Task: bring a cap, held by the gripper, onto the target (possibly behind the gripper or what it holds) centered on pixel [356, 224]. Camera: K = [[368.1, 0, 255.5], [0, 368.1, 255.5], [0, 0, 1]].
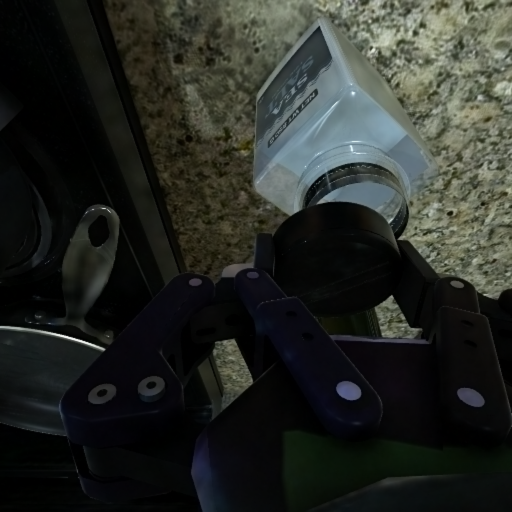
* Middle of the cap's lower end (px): (330,248)
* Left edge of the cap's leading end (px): (272,260)
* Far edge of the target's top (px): (363,260)
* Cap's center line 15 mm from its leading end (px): (334,273)
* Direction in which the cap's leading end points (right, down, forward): [0.03, -0.72, 0.69]

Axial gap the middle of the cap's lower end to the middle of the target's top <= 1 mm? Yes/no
No
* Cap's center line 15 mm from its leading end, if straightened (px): (334,273)
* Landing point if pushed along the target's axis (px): (327,234)

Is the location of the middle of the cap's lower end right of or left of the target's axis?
Left

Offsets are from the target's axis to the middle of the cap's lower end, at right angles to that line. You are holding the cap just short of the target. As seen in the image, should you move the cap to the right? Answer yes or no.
Yes

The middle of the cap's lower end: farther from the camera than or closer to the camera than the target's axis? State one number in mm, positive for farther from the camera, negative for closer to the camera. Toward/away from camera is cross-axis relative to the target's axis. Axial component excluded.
1.9

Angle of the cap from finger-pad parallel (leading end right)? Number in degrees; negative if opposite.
-1
